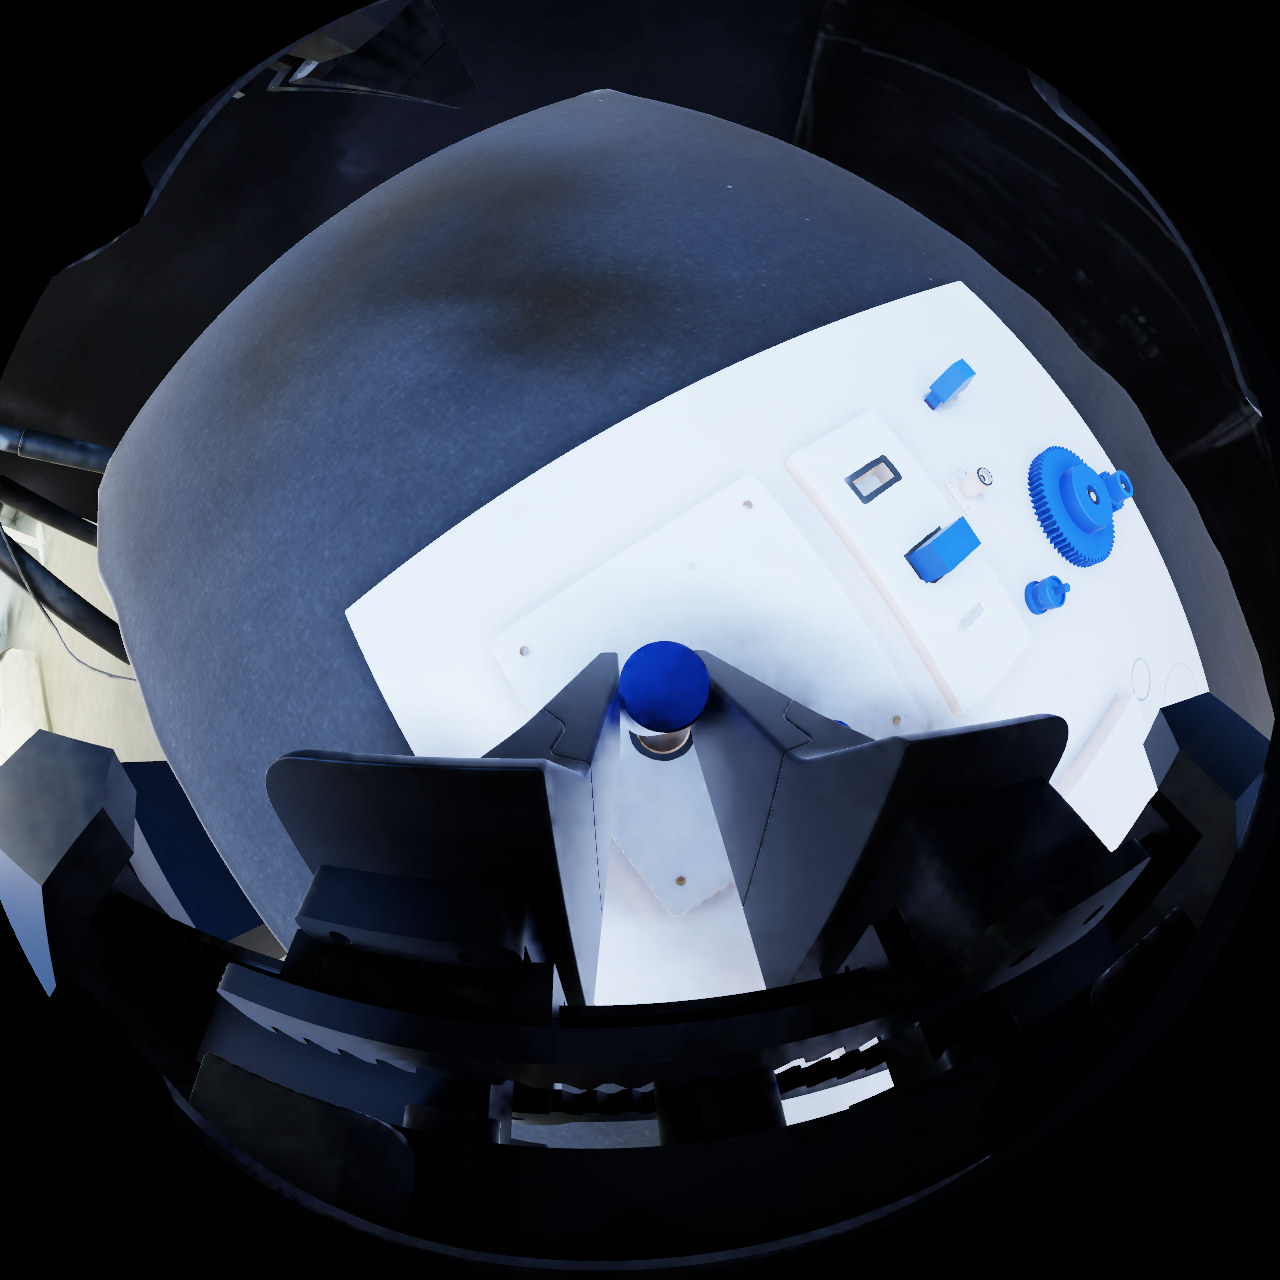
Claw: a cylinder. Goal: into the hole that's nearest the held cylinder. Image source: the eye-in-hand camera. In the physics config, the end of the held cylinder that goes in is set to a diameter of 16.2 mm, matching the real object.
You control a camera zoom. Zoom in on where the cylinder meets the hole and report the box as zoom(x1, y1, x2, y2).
zoom(580, 650, 720, 790)
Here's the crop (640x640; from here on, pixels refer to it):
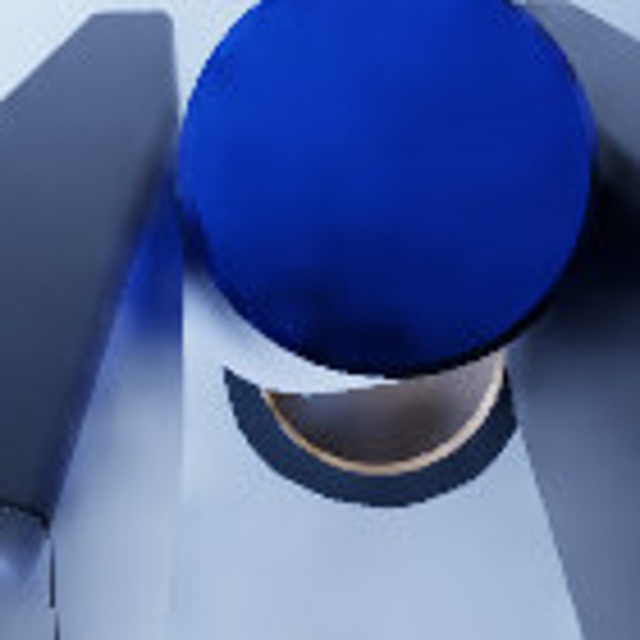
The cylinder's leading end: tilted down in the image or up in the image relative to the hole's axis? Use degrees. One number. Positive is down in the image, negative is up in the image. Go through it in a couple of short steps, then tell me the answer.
Leading end at [306, 260]
30 mm back along its center line: [346, 212]
If it were straight, that would be at [302, 257]
The difference has a component of 45.2 px up in the image
At about 21.37 px/mm, that's 45.2 / 21.37 = 2.1 mm
Its back end leans asin(2.1 / 30) = 4° that way, so its leading end points down in the image
=> 4
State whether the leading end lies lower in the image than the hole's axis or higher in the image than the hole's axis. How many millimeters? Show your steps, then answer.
Leading end at [306, 260], hole at [381, 350]
Gap along the axis ≈ 17.4 mm
Pushed straight in, it lands at [307, 261]
Its miss has a component of 89.5 px up in the image
Scale that way ≈ 14.59 px/mm
Offset = 89.5 / 14.59 = 6.1 mm
=> Higher, 6.1 mm
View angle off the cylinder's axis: 6°
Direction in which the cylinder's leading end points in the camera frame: [-0.05, 0.21, 0.98]
